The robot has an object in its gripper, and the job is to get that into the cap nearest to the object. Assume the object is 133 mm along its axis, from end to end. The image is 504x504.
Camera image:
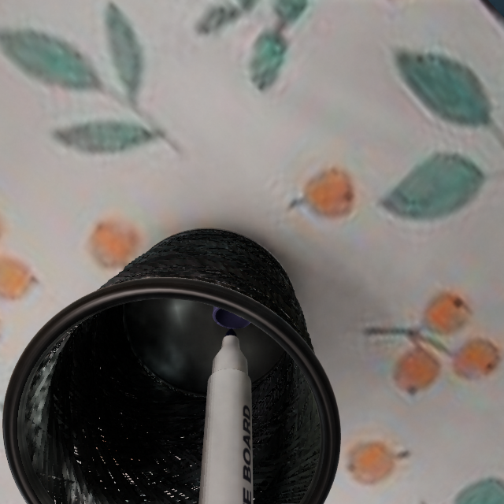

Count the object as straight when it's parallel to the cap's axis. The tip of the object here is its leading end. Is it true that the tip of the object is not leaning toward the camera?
Yes
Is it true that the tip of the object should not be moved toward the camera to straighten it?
No
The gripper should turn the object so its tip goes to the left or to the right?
So the tip goes to the right.
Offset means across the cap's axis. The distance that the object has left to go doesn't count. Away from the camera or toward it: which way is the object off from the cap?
away
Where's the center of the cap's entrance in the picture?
(232,317)
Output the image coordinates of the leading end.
(231,329)
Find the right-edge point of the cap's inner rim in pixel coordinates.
(249,319)
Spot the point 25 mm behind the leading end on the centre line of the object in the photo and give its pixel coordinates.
(229,380)
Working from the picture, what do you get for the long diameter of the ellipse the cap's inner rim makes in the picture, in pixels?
34
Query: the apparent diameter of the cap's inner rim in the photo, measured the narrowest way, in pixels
21
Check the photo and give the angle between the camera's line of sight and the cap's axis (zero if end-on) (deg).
53
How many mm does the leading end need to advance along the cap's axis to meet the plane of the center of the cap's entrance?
4 mm
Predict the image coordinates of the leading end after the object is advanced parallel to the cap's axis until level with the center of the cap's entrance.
(232,322)
